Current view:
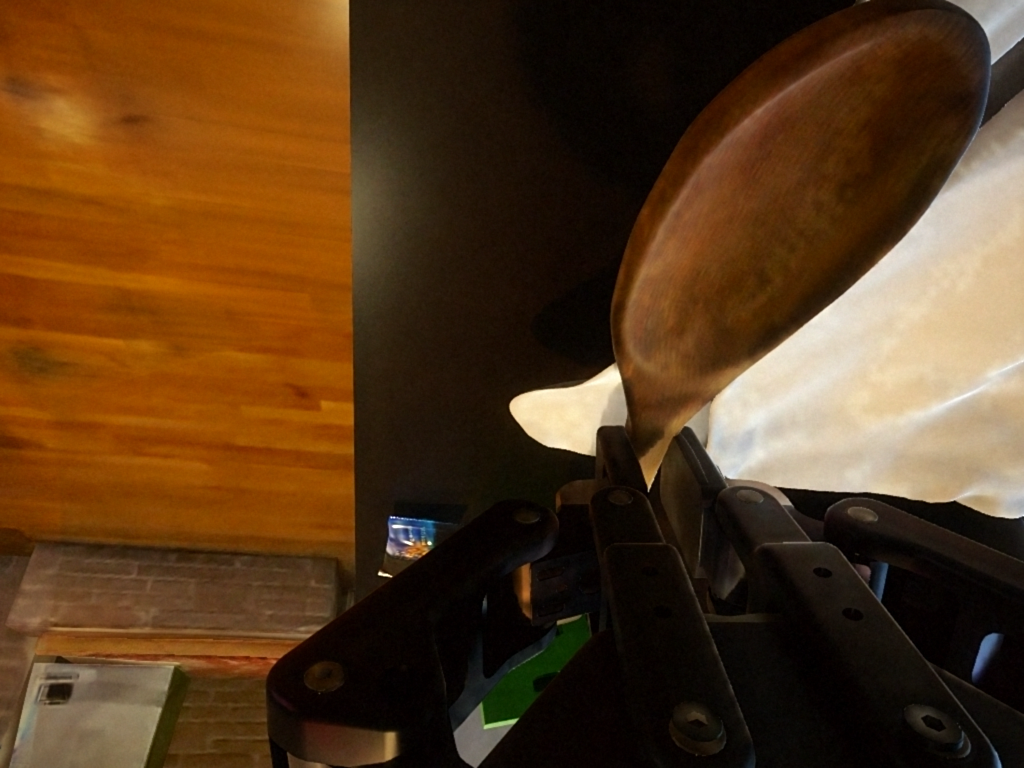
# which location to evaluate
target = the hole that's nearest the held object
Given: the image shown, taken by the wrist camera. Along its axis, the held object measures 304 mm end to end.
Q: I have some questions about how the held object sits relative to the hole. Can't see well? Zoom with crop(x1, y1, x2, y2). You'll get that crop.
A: crop(490, 600, 590, 700)
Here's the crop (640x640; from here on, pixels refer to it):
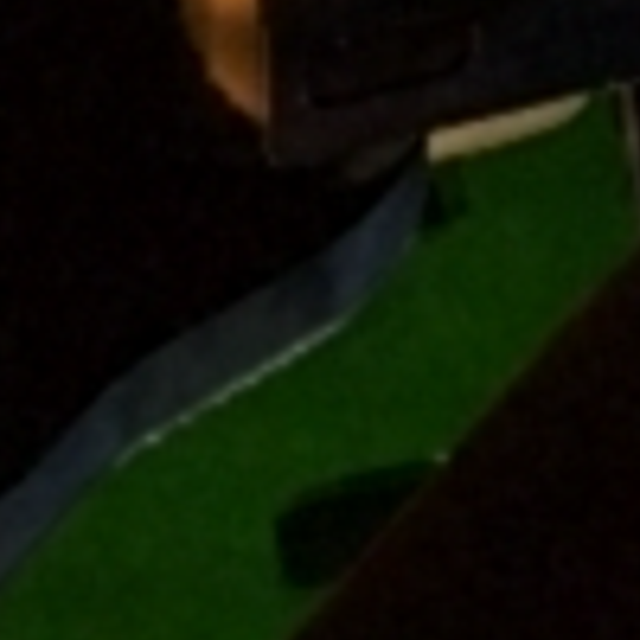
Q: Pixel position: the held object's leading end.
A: [432, 114]
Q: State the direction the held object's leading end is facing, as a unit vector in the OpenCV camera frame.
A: [-0.06, 0.53, 0.84]
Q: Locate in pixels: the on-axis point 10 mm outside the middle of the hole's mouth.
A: [352, 170]
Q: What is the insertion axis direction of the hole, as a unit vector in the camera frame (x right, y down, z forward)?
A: [-0.08, 0.54, 0.84]
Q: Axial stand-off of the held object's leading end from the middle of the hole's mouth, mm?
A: Can't tell exactly when looking along the axis: probably 40 to 83 mm. A side view would settle it.
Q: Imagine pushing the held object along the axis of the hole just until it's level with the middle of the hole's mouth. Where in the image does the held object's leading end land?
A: [331, 286]
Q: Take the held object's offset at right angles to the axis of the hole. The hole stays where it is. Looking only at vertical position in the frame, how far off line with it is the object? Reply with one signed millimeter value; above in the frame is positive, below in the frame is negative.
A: -8 mm
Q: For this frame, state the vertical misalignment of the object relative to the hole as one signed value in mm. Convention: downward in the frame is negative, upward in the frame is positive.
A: -8 mm
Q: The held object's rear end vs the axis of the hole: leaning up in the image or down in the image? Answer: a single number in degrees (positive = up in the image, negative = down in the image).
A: 0
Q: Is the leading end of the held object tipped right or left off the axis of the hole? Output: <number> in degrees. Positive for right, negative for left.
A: +1
